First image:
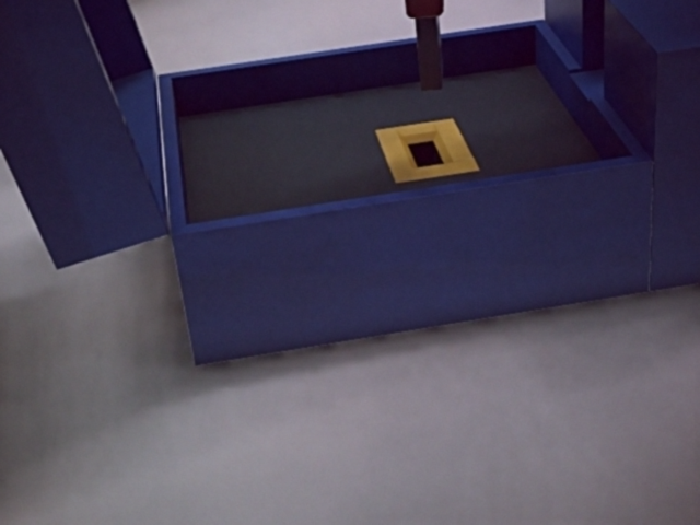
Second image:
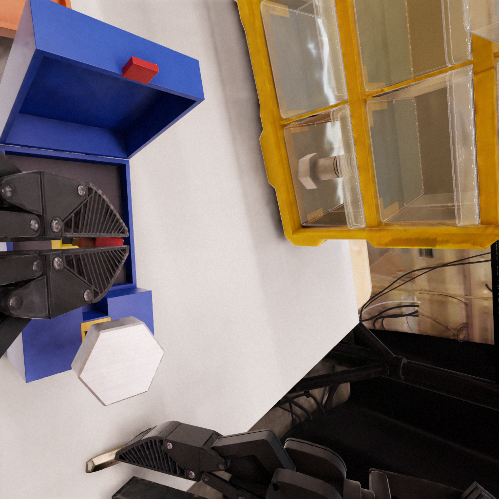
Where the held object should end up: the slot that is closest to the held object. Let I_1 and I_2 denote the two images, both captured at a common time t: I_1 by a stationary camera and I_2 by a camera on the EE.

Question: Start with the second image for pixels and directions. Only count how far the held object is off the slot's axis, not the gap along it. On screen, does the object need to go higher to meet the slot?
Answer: Yes
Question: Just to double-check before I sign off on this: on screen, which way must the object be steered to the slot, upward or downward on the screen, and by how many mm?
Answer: Upward, 2.4 mm
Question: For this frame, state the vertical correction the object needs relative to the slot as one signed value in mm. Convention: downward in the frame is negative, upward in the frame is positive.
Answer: +2.4 mm
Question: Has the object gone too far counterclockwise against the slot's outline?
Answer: No
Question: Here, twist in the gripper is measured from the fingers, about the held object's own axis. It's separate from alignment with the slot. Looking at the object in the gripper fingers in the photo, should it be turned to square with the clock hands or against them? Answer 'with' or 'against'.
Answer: against
